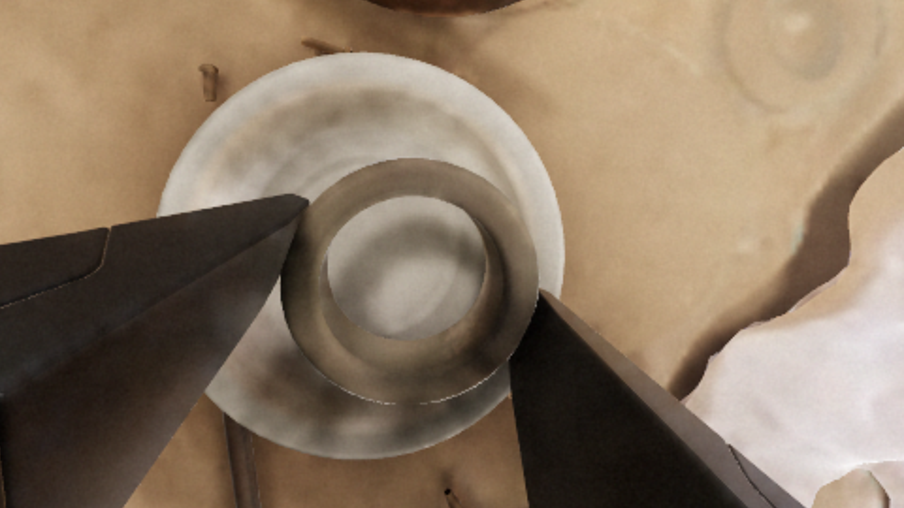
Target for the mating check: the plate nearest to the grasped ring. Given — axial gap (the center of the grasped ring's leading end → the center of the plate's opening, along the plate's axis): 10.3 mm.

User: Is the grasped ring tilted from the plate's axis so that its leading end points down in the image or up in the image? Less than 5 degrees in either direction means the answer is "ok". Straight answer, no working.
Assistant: Up

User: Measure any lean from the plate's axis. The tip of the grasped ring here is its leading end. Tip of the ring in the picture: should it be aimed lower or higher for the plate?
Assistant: lower

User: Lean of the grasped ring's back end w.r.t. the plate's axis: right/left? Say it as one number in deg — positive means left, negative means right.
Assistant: 0

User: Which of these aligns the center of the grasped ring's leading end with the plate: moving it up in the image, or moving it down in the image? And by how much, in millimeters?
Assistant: 0 mm

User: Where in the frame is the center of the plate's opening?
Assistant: x=366, y=260

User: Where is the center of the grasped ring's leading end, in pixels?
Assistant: x=407, y=266

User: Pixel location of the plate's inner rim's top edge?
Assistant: x=365, y=65

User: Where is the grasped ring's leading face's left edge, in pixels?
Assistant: x=296, y=267

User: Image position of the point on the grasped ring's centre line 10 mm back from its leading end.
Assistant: x=411, y=283

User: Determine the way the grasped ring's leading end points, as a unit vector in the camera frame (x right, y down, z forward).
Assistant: [-0.06, -0.16, 0.98]

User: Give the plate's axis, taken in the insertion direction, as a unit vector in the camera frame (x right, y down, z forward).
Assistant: [-0.07, -0.03, 1.00]

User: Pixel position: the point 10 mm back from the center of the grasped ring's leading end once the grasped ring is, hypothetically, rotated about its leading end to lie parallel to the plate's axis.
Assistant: x=411, y=276

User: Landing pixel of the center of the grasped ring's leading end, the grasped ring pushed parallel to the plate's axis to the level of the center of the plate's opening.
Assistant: x=404, y=257

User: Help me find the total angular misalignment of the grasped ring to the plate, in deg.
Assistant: 7 degrees
